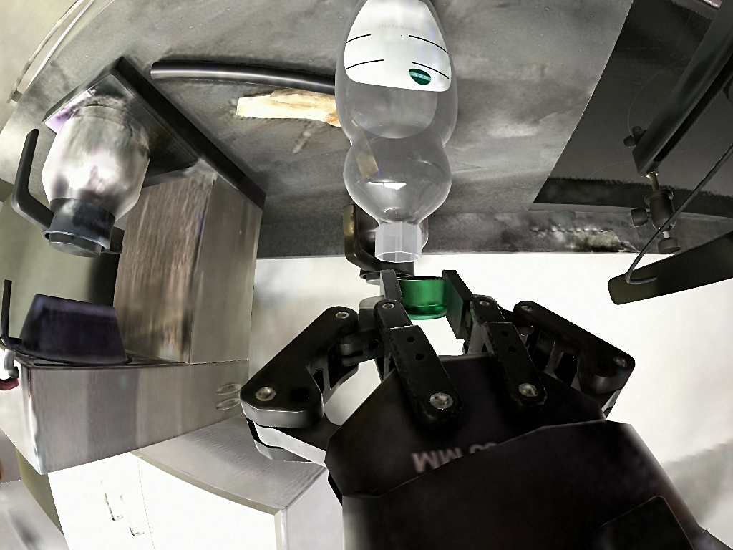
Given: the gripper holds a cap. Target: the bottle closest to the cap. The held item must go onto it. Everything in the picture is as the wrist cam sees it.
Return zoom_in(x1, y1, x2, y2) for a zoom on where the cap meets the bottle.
zoom_in(330, 210, 500, 380)
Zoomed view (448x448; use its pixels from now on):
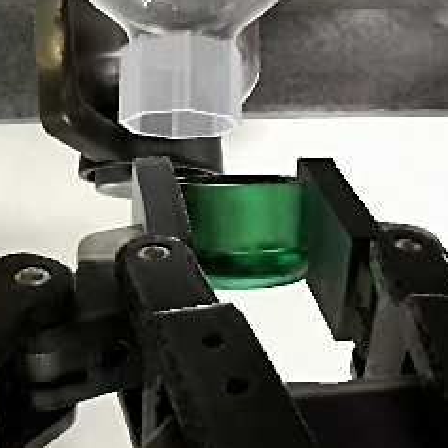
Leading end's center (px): (236, 179)
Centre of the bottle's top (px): (180, 125)
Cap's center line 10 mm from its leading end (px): (236, 228)
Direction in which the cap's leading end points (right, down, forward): [-0.02, -1.00, -0.05]
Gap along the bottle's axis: 11 mm
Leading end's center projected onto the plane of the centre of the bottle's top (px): (236, 125)
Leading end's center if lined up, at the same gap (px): (179, 178)
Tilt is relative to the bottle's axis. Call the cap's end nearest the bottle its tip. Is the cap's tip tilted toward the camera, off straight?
Yes.
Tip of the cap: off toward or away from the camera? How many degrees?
Toward, 14°
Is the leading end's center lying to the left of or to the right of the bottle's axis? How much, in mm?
11 mm right
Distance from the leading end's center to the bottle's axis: 11 mm
